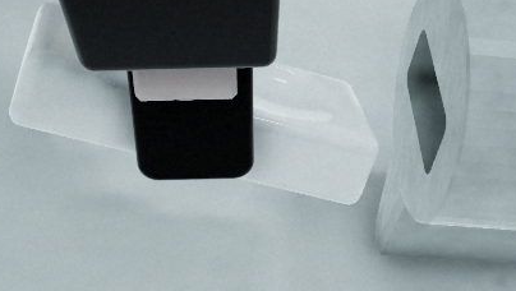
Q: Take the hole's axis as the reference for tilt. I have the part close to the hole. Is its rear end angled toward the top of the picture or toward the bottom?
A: Top
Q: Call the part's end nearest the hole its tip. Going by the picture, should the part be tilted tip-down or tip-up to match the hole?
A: tip-up
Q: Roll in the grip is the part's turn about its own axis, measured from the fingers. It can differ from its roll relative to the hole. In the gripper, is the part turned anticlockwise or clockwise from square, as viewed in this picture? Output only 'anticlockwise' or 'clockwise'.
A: anticlockwise
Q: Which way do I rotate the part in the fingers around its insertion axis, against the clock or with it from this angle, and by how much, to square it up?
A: With the clock, 12°
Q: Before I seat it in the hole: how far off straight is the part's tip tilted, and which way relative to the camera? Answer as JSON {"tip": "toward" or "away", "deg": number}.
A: {"tip": "away", "deg": 9}
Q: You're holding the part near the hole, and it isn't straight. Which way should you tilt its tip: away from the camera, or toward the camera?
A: toward
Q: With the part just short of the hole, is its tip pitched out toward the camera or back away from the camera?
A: Back away from the camera
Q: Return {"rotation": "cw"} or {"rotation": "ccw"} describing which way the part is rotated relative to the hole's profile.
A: {"rotation": "ccw"}
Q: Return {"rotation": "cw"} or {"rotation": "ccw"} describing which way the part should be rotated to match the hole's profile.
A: {"rotation": "cw"}
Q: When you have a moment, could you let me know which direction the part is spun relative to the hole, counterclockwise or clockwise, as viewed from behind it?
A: Counterclockwise
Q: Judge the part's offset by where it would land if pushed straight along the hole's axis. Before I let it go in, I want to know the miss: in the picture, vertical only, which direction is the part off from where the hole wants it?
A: Down
